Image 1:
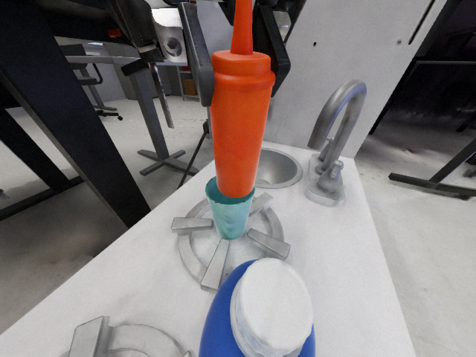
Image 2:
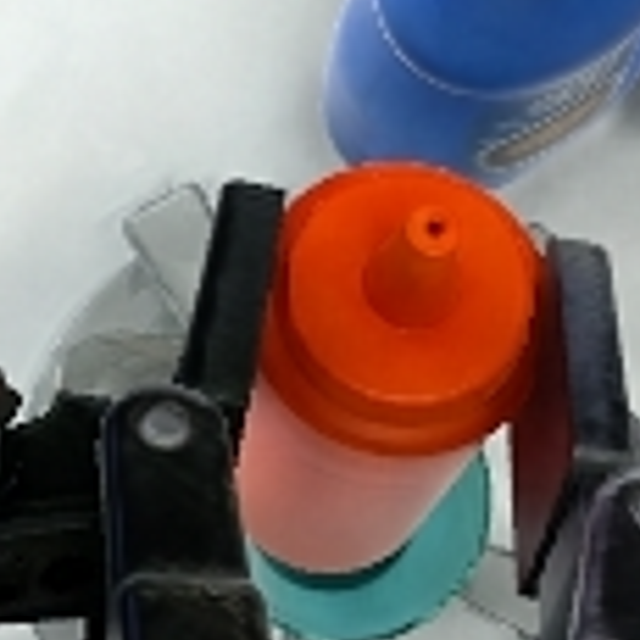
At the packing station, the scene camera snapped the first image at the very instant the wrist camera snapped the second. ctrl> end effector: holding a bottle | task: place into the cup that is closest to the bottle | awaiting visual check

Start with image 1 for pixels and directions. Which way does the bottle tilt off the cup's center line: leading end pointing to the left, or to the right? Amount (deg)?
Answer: Left, 0.9°
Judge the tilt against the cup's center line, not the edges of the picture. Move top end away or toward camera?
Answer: away
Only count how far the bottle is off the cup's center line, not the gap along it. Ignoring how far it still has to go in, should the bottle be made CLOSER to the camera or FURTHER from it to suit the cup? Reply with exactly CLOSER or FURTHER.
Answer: FURTHER
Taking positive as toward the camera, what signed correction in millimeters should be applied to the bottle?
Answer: -2.7 mm
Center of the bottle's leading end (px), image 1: (235, 183)
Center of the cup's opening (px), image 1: (230, 186)
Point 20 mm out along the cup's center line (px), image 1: (230, 170)
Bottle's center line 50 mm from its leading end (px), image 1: (237, 136)
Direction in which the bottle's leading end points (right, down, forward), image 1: [-0.04, 0.67, 0.74]
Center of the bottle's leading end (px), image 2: (326, 466)
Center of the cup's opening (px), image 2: (345, 497)
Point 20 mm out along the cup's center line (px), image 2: (350, 493)
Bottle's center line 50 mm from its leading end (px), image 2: (363, 386)
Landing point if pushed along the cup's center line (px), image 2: (325, 468)
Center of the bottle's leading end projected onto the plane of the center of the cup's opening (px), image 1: (235, 188)
